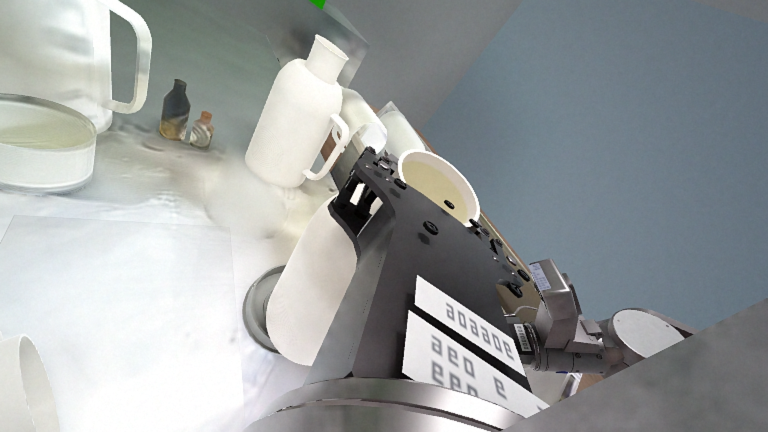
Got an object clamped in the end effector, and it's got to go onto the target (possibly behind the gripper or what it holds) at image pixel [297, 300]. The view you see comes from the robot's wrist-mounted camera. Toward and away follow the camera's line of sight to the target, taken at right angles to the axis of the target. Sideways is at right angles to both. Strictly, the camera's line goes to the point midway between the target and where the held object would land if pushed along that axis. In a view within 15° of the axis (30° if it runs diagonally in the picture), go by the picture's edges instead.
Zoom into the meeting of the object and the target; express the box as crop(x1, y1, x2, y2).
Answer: crop(220, 110, 540, 430)
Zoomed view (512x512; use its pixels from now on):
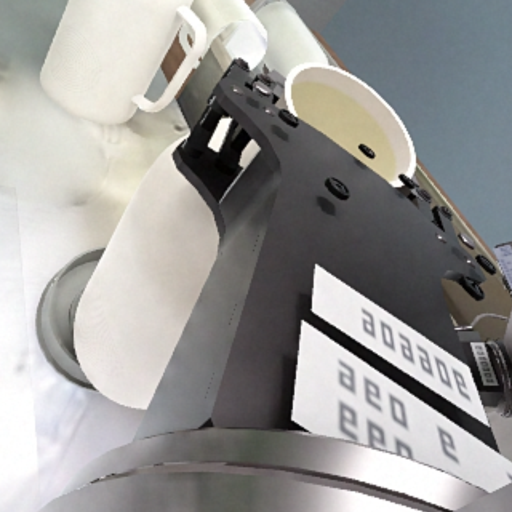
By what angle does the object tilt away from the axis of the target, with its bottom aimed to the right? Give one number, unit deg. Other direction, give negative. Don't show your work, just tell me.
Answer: +1
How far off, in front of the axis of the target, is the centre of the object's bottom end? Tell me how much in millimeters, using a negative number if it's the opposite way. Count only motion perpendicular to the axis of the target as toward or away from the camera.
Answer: +3
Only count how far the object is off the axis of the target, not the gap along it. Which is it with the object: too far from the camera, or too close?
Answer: Too close to the camera, 3 mm.
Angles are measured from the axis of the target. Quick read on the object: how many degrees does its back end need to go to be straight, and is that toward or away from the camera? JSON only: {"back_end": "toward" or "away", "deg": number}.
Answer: {"back_end": "away", "deg": 13}
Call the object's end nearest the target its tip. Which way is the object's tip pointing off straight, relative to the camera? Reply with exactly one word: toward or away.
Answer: away
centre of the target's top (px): [123, 304]
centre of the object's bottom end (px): [155, 322]
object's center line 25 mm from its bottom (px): [163, 313]
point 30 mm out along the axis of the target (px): [137, 288]
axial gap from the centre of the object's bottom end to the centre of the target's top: 16 mm
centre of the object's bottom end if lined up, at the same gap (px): [131, 296]
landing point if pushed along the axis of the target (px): [147, 330]
